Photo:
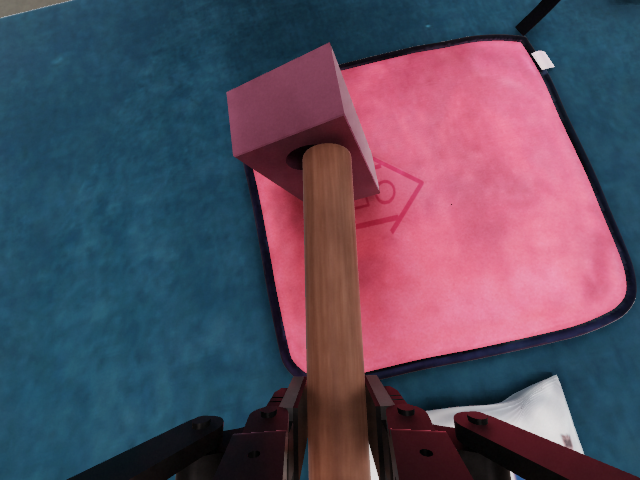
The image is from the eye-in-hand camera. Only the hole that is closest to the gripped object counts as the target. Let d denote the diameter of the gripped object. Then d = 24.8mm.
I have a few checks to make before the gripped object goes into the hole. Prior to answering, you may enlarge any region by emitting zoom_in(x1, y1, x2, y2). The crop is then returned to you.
zoom_in(230, 60, 490, 320)
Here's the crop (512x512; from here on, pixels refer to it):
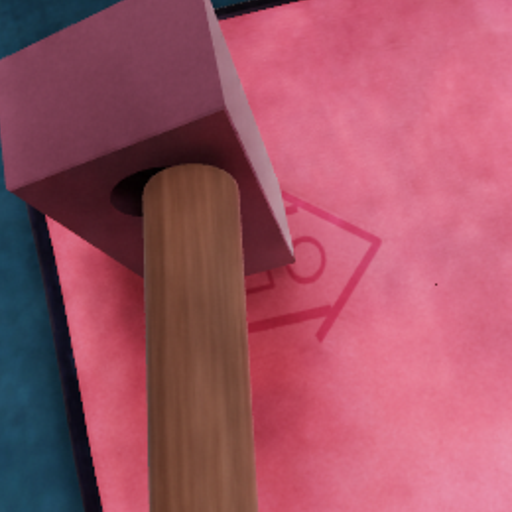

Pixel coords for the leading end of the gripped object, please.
(190,186)

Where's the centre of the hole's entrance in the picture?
(157,193)

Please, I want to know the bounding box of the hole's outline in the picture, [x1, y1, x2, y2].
[109, 166, 204, 216]

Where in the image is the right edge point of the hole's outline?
(205,184)

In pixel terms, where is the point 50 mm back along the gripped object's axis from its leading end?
(197,375)

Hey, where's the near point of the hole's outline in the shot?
(151,168)

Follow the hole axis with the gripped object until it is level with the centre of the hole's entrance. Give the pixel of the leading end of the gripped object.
(188,178)

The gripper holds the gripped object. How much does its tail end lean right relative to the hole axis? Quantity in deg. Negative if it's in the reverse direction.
-7.3

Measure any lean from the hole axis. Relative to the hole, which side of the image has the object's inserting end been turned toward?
Right

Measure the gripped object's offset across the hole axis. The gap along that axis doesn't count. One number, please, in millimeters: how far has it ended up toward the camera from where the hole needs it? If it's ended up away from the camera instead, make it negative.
+5.0 mm

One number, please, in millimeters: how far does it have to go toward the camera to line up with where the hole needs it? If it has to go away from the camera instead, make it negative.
-5.0 mm
